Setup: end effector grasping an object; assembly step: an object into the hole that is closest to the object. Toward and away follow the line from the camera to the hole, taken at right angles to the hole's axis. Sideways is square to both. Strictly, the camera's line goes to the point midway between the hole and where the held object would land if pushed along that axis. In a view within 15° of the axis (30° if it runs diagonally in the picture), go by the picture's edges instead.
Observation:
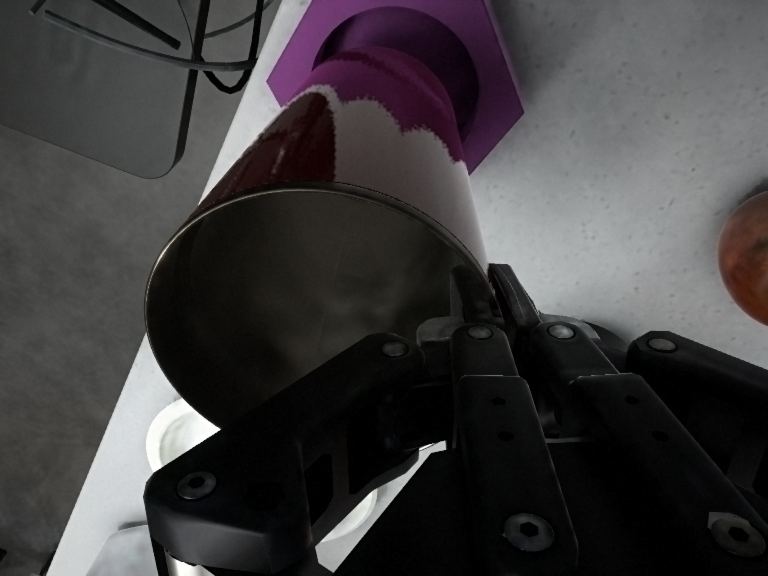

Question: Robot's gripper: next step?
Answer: Tilt the object's back end 3° to the left, pivoting on its leading end. Shift the object 3 mm to the right and 11 mm toward the viewer. Then slide it straight in.
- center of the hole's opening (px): (393, 97)
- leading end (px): (374, 129)
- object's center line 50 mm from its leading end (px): (361, 181)
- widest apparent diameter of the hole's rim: 172 px
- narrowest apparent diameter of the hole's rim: 165 px
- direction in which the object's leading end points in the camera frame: [0.08, -0.58, 0.81]
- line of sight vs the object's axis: 22°
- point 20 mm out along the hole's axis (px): (386, 113)
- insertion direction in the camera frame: [0.14, -0.58, 0.80]
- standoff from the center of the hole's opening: 14 mm
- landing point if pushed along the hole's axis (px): (378, 117)
